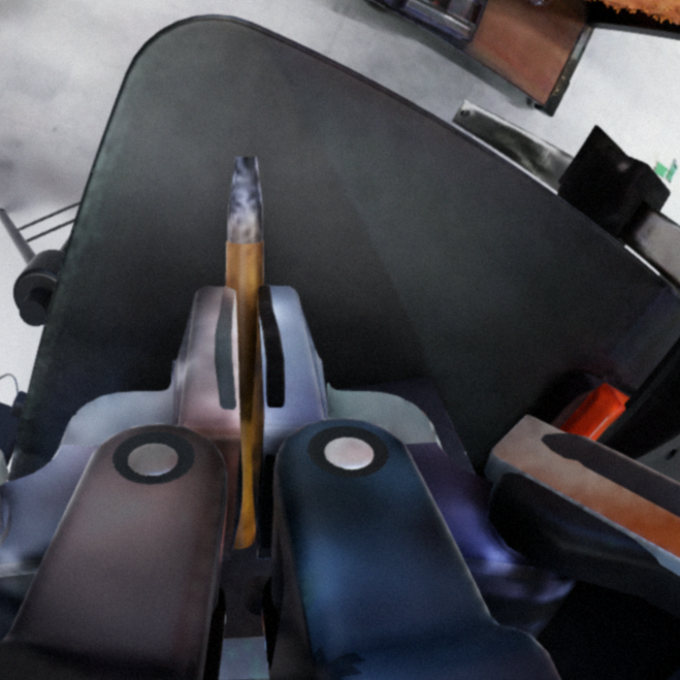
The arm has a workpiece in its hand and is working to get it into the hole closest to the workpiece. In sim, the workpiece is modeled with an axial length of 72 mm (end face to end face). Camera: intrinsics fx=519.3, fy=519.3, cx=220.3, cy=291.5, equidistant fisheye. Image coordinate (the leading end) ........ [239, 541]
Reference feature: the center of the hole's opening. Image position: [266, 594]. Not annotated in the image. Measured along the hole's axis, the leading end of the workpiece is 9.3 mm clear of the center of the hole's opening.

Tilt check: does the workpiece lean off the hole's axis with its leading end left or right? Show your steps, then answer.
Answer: Leading end at [239, 541]
50 mm back along its center line: [244, 300]
If it were straight, that would be at [197, 335]
The difference has a component of 54.3 px right
At about 6.73 px/mm, that's 54.3 / 6.73 = 8.1 mm
Its rear end leans asin(8.1 / 50) = 9° that way, so its leading end points left
So: left

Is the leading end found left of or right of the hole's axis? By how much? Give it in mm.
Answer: 3.3 mm left

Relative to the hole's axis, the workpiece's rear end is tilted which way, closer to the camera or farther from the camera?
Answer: farther

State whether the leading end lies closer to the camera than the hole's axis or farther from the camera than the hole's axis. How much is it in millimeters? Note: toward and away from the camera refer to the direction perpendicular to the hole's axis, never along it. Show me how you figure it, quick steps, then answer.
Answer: Leading end at [239, 541], hole at [266, 594]
Gap along the axis ≈ 9.3 mm
Pushed straight in, it lands at [244, 564]
Its miss has a component of 33.7 px farther from the camera
Scale that way ≈ 3.98 px/mm
Offset = 33.7 / 3.98 = 8.5 mm
So: 8.5 mm farther
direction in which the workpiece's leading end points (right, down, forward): [0.00, 0.97, 0.26]
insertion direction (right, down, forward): [0.14, 0.87, 0.47]
